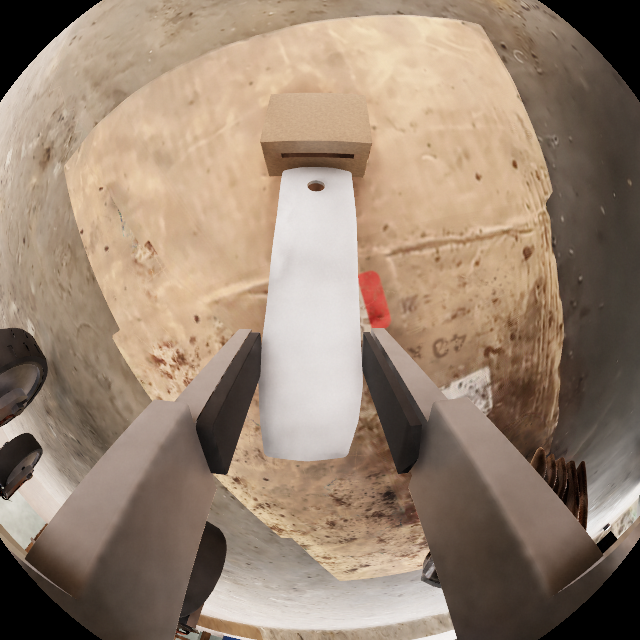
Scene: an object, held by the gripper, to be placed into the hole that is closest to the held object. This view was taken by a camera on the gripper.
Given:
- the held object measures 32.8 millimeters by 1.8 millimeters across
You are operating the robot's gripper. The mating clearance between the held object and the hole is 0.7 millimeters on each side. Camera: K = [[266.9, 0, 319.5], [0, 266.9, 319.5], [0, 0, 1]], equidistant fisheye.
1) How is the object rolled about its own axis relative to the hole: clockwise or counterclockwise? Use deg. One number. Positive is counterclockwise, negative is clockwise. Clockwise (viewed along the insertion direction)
-1
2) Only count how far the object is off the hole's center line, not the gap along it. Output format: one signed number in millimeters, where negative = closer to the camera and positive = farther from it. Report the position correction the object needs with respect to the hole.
-6.8
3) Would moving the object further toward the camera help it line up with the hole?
Yes
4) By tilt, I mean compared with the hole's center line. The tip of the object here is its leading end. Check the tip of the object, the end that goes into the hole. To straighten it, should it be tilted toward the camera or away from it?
Toward the camera
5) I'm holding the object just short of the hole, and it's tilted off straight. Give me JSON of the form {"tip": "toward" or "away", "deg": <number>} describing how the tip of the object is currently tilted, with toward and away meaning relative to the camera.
{"tip": "away", "deg": 13}
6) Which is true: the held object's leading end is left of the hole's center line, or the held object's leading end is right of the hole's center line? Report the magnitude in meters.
right, 0.0004 m
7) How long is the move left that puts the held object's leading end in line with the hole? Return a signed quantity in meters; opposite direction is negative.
0.0004
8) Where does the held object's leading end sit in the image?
(318, 168)
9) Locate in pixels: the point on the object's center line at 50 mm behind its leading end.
(314, 247)
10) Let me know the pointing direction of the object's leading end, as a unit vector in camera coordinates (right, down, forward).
[0.02, -0.93, 0.37]
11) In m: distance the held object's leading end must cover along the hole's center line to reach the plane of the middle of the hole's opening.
0.0029 m
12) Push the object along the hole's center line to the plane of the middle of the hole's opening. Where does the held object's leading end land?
(318, 164)
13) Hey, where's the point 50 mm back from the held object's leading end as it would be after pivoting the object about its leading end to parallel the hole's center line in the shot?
(315, 261)
